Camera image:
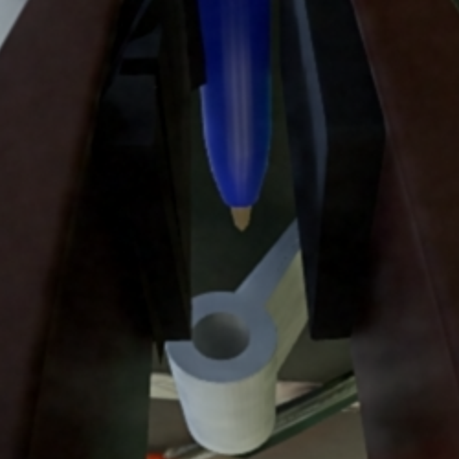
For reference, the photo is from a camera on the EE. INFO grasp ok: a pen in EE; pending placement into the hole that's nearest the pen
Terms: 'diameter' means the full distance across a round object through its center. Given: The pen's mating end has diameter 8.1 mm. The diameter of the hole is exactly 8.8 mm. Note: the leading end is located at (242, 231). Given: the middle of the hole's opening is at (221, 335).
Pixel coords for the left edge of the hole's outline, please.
(191, 336)
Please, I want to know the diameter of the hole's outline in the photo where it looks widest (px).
59
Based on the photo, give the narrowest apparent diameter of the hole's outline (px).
48
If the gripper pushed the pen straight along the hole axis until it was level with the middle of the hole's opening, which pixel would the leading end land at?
(244, 290)
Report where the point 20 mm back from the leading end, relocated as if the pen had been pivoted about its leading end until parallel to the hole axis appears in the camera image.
(238, 138)
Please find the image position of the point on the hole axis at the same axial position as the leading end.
(214, 281)
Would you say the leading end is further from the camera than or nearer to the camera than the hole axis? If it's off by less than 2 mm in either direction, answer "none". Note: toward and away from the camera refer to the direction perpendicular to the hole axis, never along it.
further
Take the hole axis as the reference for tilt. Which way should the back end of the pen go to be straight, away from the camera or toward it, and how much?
Toward the camera, 3 degrees.
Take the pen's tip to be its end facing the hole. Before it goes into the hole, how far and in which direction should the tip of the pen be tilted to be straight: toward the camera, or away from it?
3° away from the camera
